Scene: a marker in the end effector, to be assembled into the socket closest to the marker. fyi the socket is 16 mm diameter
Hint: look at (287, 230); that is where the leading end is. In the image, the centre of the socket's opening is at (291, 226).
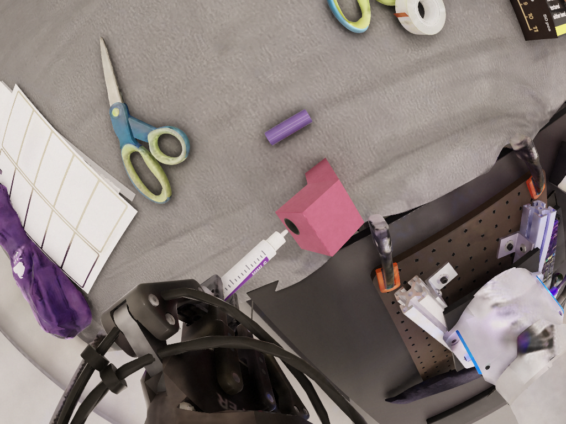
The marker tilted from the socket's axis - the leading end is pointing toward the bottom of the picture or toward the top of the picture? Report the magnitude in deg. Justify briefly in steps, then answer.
Leading end at (287, 230)
50 mm back along its center line: (240, 273)
If it were straight, that would be at (240, 272)
The difference has a component of 1.1 px toward the bottom of the picture
At about 1.33 px/mm, that's 1.1 / 1.33 = 0.8 mm
Its tail end leans asin(0.8 / 50) = 1° that way, so its leading end points toward the top of the picture
Answer: up, 1°
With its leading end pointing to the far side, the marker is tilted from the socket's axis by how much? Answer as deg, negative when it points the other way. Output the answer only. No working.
-1
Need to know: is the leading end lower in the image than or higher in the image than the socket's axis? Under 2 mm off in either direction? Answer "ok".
ok
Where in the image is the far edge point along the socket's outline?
(289, 228)
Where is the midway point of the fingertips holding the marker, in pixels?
(216, 292)
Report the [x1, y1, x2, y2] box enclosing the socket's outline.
[285, 219, 298, 233]
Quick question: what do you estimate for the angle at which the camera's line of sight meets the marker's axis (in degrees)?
74°
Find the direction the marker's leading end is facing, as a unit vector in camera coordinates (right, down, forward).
[0.70, -0.64, 0.31]
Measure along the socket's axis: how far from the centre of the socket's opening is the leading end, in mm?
8.0 mm
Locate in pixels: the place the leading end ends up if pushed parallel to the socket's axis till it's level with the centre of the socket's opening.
(294, 223)
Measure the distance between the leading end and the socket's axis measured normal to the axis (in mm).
9.8 mm
